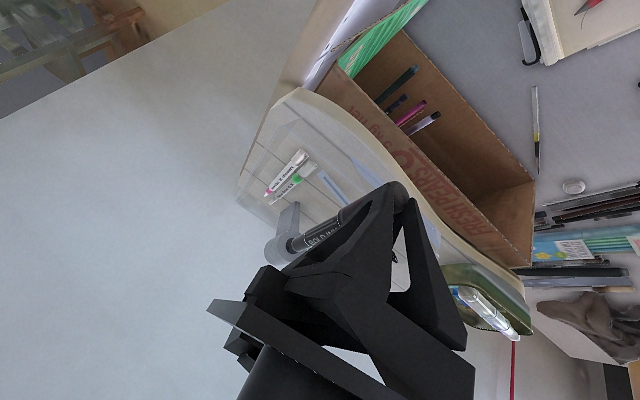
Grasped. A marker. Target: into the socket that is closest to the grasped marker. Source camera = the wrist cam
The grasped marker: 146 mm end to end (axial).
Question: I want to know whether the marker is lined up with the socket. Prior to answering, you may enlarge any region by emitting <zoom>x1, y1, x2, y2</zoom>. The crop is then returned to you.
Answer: <zoom>250, 180, 350, 280</zoom>
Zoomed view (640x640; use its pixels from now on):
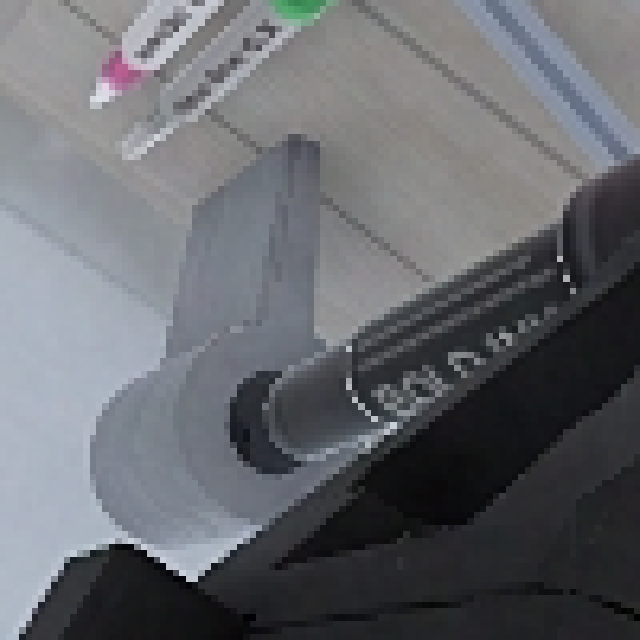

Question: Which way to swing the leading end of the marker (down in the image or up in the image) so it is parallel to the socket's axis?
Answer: up

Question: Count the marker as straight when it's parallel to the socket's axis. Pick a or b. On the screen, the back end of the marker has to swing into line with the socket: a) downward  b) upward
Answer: a

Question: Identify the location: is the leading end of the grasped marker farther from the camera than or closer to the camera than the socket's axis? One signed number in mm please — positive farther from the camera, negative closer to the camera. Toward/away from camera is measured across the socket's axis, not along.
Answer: -3

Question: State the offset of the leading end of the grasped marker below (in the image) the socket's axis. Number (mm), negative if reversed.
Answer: 0

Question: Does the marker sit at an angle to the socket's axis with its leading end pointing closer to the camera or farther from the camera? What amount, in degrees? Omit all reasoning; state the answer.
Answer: closer, 4°

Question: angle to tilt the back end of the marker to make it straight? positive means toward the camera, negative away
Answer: +4°

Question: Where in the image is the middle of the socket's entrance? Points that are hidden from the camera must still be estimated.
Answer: (274, 422)

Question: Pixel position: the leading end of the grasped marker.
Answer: (295, 417)

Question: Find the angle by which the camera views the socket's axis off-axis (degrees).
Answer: 23°

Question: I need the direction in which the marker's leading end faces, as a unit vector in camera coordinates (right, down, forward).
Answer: [-0.51, 0.36, 0.79]

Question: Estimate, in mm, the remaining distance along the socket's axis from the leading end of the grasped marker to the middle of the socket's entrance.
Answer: Can't tell exactly at this size: probably 9 to 39 mm. A closer look would help.

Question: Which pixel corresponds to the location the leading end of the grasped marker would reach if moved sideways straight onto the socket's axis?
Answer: (310, 408)

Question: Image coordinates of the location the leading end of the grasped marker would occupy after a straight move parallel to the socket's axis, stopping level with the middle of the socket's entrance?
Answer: (259, 430)
